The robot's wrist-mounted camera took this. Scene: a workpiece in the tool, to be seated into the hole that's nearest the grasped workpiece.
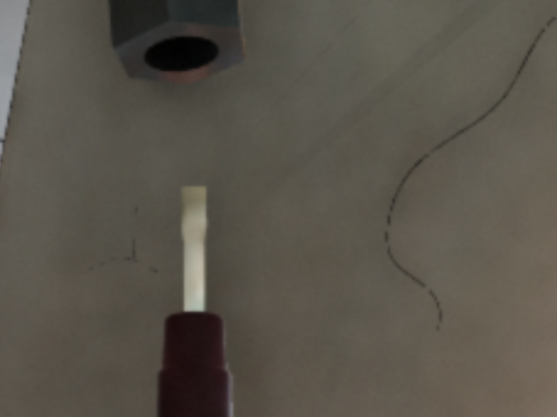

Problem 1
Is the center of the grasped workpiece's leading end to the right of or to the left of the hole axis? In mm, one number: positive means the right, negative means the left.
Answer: 0
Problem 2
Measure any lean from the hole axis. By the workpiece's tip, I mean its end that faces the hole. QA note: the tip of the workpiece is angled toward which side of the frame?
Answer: Right
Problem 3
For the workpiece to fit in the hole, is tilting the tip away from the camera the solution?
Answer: No
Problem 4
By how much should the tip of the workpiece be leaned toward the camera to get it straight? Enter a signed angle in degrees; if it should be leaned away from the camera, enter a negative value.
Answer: 8°
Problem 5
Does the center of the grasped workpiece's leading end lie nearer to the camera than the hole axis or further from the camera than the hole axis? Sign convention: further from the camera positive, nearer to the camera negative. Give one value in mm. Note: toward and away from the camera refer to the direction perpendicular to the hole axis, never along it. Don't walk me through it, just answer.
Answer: 4
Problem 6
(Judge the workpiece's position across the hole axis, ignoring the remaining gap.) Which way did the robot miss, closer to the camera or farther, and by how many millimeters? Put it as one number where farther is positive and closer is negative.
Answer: +4 mm
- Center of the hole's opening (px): [181, 54]
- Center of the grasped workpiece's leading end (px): [194, 187]
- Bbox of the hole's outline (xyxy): [143, 36, 219, 71]
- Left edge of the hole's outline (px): [143, 58]
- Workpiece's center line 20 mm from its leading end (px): [194, 305]
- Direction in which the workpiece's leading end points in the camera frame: [0.01, -0.96, 0.28]
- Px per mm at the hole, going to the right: 6.2
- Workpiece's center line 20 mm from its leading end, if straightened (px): [204, 308]
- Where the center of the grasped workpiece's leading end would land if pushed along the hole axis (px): [183, 66]
